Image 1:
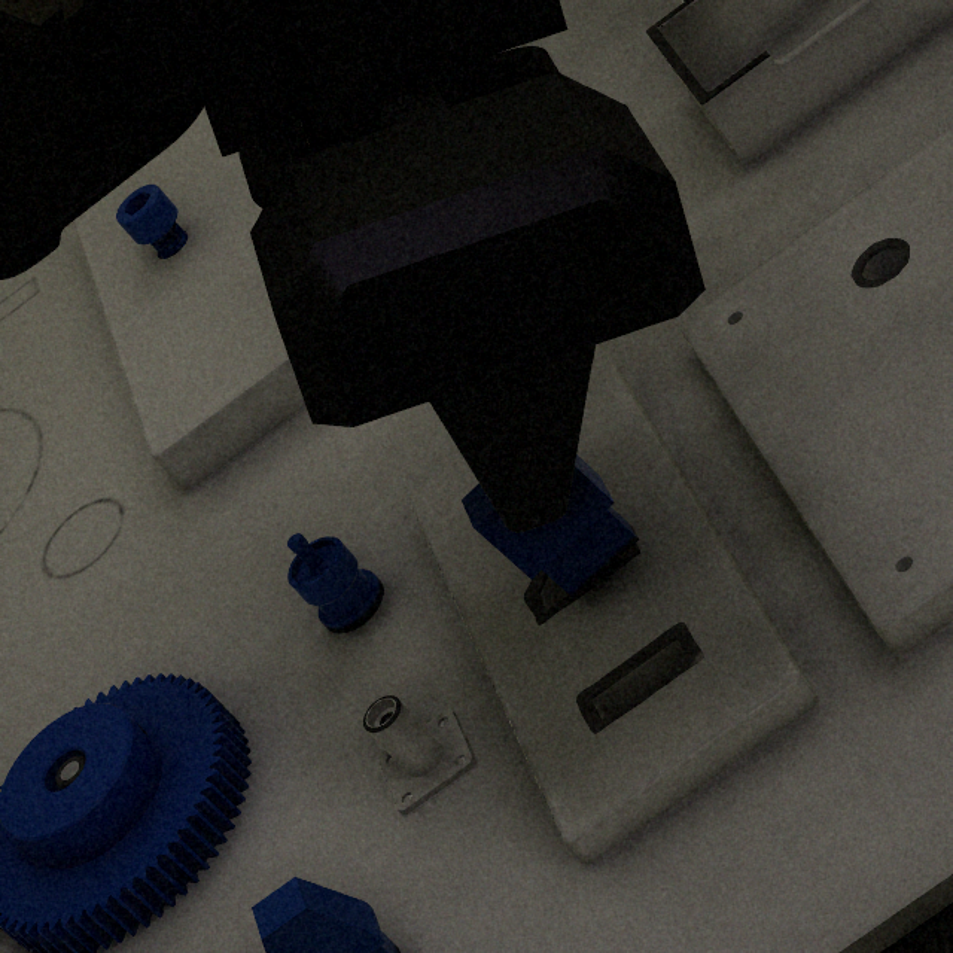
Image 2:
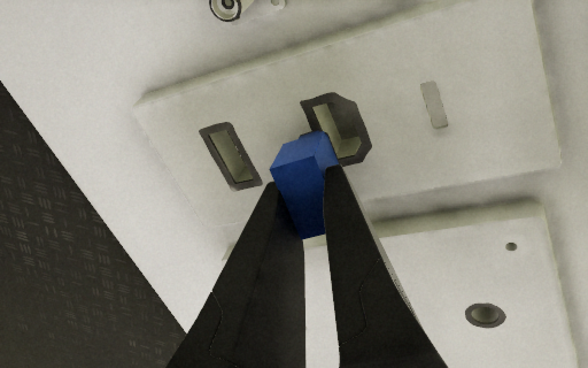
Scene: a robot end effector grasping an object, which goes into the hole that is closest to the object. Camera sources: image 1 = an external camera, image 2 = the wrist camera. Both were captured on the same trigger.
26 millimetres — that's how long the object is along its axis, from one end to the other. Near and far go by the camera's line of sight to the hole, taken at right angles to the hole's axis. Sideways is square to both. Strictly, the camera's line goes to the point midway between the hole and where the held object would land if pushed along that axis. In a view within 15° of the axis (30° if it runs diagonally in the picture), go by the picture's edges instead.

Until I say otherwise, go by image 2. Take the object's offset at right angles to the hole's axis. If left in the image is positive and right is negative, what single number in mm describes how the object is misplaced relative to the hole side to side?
+2 mm

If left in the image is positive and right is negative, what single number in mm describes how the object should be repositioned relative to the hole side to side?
-2 mm

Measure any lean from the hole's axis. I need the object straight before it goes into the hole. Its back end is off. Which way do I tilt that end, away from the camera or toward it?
Away from the camera.

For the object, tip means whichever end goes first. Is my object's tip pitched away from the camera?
Yes.

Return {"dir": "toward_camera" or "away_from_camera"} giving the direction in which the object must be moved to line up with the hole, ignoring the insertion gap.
{"dir": "toward_camera"}

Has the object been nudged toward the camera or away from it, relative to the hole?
Away from it

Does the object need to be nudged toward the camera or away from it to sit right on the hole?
Toward it
